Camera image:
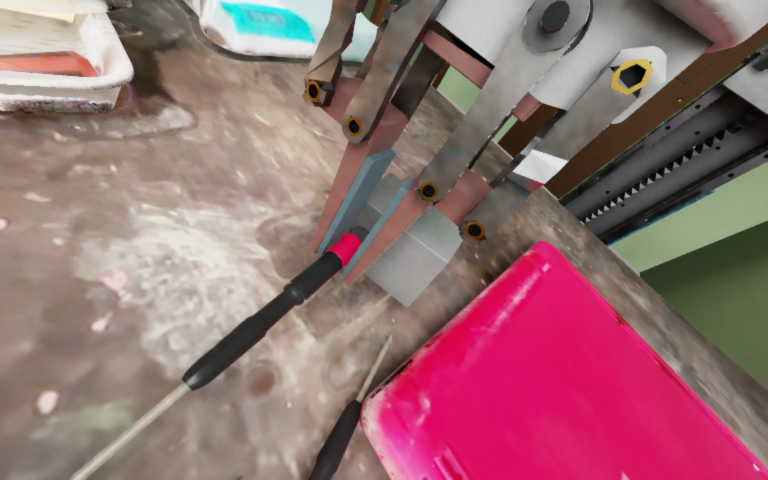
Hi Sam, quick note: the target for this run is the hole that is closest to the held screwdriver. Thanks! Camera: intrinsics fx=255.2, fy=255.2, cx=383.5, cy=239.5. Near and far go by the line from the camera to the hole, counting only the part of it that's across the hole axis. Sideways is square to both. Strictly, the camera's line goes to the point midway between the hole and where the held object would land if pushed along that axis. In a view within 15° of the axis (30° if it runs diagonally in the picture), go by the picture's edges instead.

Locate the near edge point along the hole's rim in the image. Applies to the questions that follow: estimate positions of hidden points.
(369, 232)
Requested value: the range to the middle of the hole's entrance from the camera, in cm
14.5 cm
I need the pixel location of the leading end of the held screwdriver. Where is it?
(353, 243)
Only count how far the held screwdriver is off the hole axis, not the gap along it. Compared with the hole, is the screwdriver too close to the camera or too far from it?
Too close
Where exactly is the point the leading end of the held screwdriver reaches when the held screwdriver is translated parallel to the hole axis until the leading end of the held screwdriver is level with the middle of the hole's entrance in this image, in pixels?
(363, 235)
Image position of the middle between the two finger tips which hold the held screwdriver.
(343, 253)
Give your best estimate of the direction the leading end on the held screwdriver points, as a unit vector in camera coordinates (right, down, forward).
[0.52, -0.50, 0.69]
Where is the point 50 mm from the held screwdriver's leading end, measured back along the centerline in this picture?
(277, 308)
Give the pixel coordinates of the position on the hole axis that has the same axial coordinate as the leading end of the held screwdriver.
(352, 246)
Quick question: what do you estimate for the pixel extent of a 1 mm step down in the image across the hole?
1.8
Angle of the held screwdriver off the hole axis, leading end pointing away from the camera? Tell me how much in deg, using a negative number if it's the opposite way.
1.0
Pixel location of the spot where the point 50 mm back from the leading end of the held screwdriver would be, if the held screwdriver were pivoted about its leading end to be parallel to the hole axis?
(276, 307)
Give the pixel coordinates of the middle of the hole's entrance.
(362, 238)
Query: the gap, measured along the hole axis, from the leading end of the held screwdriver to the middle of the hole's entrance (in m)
0.009 m
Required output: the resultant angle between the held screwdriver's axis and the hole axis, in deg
1.0 deg
